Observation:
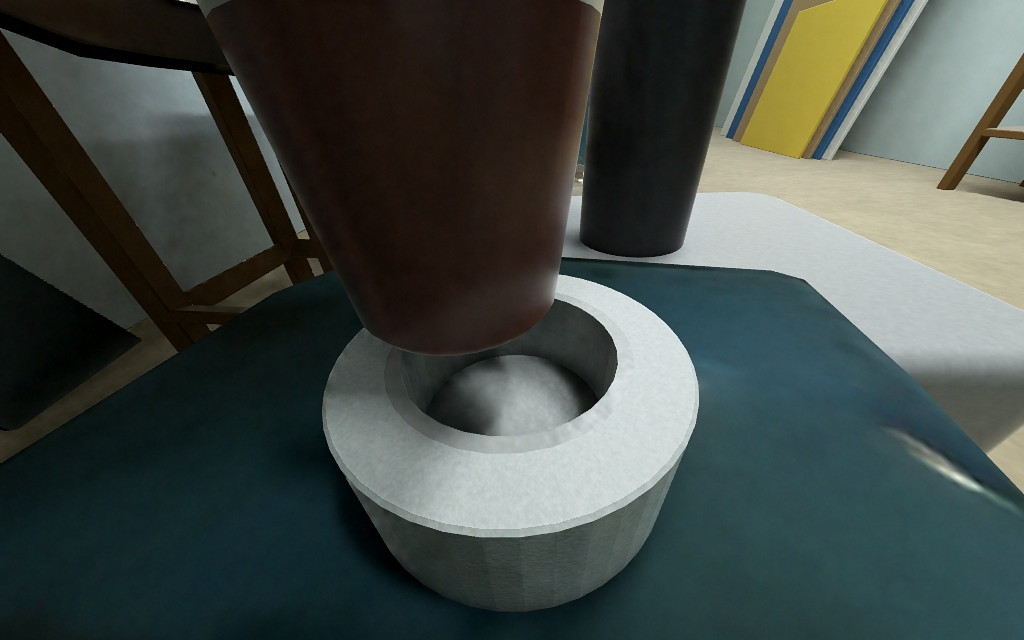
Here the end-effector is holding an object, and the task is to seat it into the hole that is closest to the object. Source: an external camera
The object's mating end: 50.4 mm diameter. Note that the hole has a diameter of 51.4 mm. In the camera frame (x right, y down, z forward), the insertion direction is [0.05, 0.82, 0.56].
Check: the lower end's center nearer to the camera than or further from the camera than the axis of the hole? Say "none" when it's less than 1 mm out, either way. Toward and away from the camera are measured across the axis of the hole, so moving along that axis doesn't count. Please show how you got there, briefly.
Lower end at (461, 300), hole at (508, 346)
Gap along the axis ≈ 9.6 mm
Pushed straight in, it lands at (466, 331)
Its miss has a component of 19.1 px further from the camera
Scale that way ≈ 2.38 px/mm
Offset = 19.1 / 2.38 = 8.0 mm
=> further
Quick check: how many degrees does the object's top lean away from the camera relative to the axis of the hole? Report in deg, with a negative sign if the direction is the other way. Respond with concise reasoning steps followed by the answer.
If it were straight, the object would be seen about 60° from end-on
It's seen about 60° from end-on
Its top leans 60 - 60 = 0°
=> 0
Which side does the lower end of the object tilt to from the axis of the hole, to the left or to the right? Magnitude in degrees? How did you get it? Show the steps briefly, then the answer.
Lower end at (461, 300)
50 mm back along its center line: (422, 33)
If it were straight, that would be at (419, 33)
The difference has a component of 3.4 px to the right
At about 6.31 px/mm, that's 3.4 / 6.31 = 0.5 mm
Its top leans asin(0.5 / 50) = 1° that way, so its lower end points to the left
=> left, 1 deg
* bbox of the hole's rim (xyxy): [401, 293, 616, 436]
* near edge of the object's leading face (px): (461, 358)
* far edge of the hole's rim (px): (497, 294)
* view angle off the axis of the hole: 51 deg
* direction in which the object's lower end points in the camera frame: [0.04, 0.83, 0.56]
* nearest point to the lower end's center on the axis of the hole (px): (506, 313)
